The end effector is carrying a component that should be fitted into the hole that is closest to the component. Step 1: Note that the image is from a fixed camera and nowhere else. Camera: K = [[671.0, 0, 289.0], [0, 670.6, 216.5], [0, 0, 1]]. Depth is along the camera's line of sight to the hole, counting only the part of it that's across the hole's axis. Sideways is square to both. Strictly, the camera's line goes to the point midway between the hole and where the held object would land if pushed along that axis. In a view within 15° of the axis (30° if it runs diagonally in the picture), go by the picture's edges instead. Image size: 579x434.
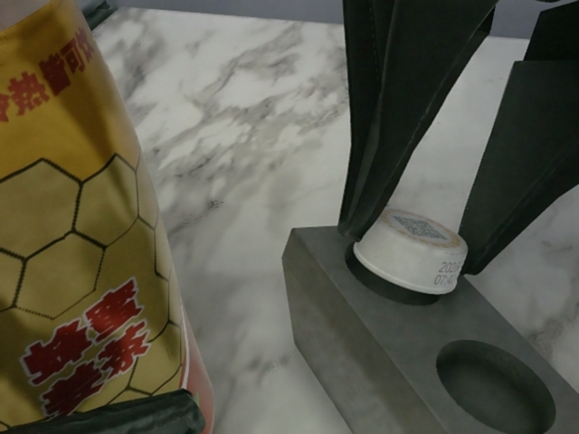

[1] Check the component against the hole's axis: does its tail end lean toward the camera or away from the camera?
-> away

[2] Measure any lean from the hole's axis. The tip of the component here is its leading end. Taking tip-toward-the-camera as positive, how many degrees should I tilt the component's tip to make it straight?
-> -11 degrees

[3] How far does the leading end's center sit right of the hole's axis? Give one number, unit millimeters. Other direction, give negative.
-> 1.9

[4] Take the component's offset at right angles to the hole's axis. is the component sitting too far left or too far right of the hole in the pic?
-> too far right

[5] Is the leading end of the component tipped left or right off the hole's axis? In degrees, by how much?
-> 3° right

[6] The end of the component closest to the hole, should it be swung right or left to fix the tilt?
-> It should be swung left.

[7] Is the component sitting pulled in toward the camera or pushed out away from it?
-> Pulled in toward the camera, 3.7 mm.

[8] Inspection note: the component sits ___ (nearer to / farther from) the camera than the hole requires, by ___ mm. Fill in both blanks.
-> Nearer to, 3.7 mm

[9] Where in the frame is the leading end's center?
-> (403, 266)

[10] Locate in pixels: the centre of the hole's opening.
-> (394, 269)

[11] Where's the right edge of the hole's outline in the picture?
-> (444, 292)

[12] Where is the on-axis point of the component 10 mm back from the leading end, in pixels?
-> (416, 235)

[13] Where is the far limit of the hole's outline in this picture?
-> (406, 246)

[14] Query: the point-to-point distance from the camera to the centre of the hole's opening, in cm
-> 20.2 cm

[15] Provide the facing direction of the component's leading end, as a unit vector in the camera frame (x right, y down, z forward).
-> [-0.29, 0.89, 0.34]

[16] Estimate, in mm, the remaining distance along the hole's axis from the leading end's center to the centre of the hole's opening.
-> 4.5 mm

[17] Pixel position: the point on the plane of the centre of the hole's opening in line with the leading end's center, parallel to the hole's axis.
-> (398, 278)

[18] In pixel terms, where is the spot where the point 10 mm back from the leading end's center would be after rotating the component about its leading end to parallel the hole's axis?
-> (416, 238)
